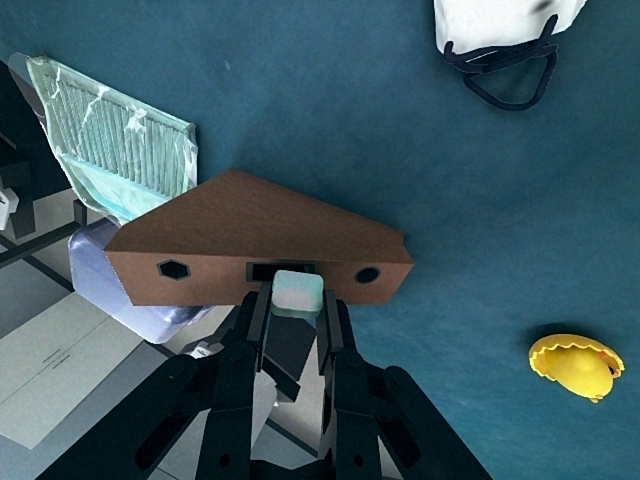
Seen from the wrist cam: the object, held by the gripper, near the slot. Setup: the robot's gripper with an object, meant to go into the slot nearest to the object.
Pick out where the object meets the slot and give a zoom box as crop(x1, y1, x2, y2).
crop(220, 190, 390, 360)
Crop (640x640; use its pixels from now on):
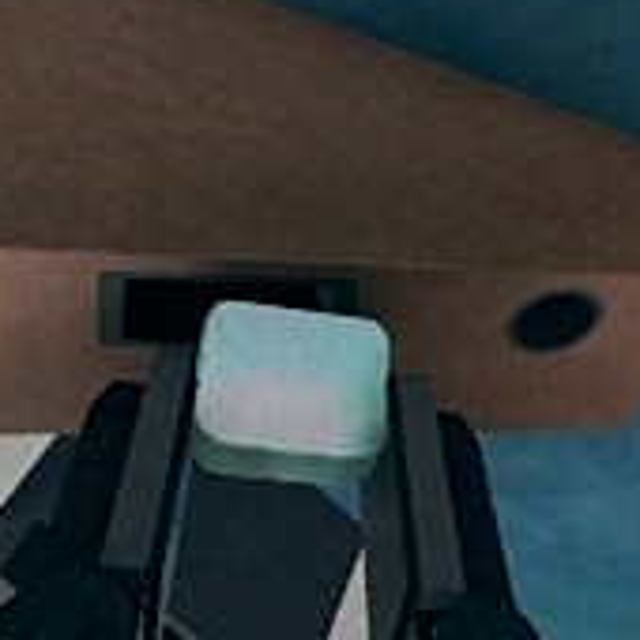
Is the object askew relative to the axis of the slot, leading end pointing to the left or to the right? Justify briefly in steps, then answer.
Leading end at (295, 328)
20 mm back along its center line: (284, 453)
If it were straight, that would be at (306, 445)
The difference has a component of 22.0 px to the left
At about 7.52 px/mm, that's 22.0 / 7.52 = 2.9 mm
Its rear end leans asin(2.9 / 20) = 8° that way, so its leading end points to the right
Answer: Right
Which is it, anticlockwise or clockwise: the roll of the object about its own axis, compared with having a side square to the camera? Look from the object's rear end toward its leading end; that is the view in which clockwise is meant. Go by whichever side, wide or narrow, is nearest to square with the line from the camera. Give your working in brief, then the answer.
Across its leading end, its midline runs from (209, 316) to (379, 339)
Square to the camera, that would run from (208, 322) to (380, 334)
So it's rolled about 6° clockwise
Answer: Clockwise
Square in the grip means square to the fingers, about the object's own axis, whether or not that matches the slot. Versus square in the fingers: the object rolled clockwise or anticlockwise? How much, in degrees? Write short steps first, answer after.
Across its leading end, its midline runs from (209, 316) to (379, 339)
Square in the fingers, that would run from (208, 318) to (380, 337)
So it's rolled about 2° clockwise
Answer: 2° clockwise
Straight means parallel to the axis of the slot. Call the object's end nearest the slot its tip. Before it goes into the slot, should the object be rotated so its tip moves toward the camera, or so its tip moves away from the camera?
It should be rotated so its tip moves away from the camera.
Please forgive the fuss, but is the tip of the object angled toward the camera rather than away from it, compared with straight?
Yes
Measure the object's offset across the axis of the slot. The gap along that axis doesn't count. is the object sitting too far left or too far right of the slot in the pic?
too far right
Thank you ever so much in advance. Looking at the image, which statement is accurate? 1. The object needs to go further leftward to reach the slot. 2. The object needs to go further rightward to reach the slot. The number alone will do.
1
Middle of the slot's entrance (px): (228, 313)
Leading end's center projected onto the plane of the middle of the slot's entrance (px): (293, 310)
